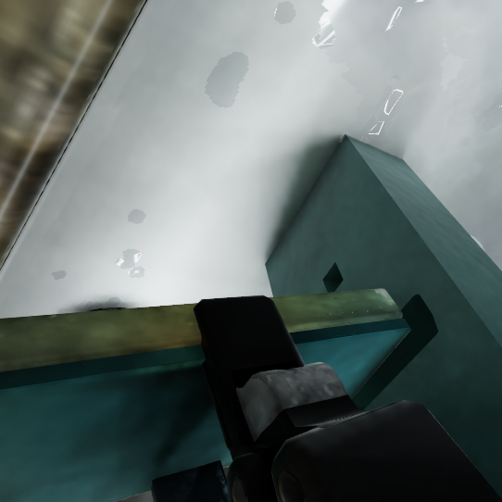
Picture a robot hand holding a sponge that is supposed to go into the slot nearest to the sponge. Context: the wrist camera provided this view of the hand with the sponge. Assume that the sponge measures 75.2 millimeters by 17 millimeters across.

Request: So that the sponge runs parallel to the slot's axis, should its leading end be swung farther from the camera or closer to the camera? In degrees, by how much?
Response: closer, 3°
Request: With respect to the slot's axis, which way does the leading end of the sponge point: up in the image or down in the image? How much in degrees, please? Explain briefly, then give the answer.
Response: Leading end at [349, 369]
50 mm back along its center line: [227, 395]
If it were straight, that would be at [227, 352]
The difference has a component of 42.4 px down in the image
At about 3.35 px/mm, that's 42.4 / 3.35 = 12.7 mm
Its tail end leans asin(12.7 / 50) = 15° that way, so its leading end points up in the image
Final answer: up, 15°
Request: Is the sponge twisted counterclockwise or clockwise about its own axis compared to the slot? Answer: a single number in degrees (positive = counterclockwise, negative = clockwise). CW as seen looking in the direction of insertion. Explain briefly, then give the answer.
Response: Across its leading end, its midline runs from [339, 350] to [361, 389]
Matched to the slot, that would run from [339, 351] to [361, 389]
So it's rolled about 2° clockwise
Final answer: -2
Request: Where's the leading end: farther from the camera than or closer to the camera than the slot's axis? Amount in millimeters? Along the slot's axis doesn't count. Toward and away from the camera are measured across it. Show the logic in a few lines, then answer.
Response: Leading end at [349, 369], slot at [371, 372]
Gap along the axis ≈ 16.3 mm
Pushed straight in, it lands at [383, 374]
Its miss has a component of 11.8 px closer to the camera
Scale that way ≈ 1.69 px/mm
Offset = 11.8 / 1.69 = 7.0 mm
Final answer: closer, 7.0 mm
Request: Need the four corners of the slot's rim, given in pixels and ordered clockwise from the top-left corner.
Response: [417, 291], [441, 329], [330, 444], [318, 404]
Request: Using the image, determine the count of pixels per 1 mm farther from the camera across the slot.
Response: 1.6
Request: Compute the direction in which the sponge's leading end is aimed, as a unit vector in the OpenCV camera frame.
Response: [0.84, 0.03, 0.54]
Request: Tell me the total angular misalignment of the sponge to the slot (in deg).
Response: 15°
